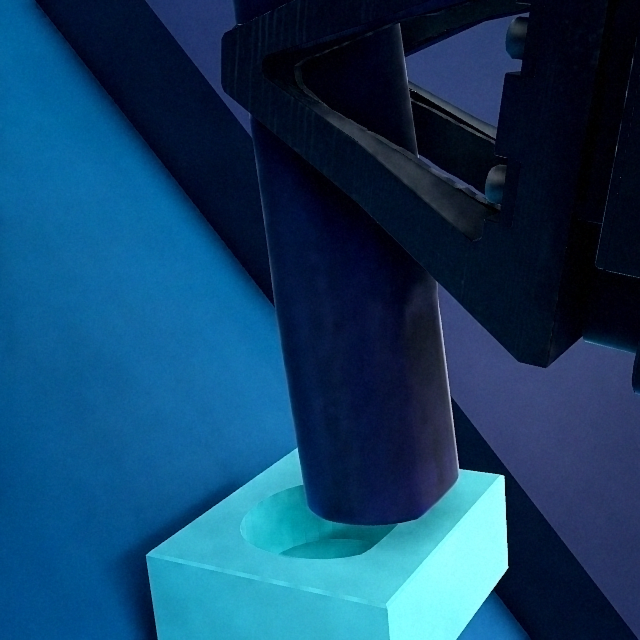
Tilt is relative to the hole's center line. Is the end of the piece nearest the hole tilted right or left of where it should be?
right
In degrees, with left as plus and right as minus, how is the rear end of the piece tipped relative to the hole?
+3°
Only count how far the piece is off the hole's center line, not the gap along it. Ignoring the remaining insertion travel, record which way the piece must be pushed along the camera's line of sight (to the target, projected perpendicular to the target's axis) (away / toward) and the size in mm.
Away, 1 mm
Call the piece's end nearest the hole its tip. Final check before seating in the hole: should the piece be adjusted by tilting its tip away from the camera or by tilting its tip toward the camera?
It should be adjusted by tilting its tip 2° away from the camera.
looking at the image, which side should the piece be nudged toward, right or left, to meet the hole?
left
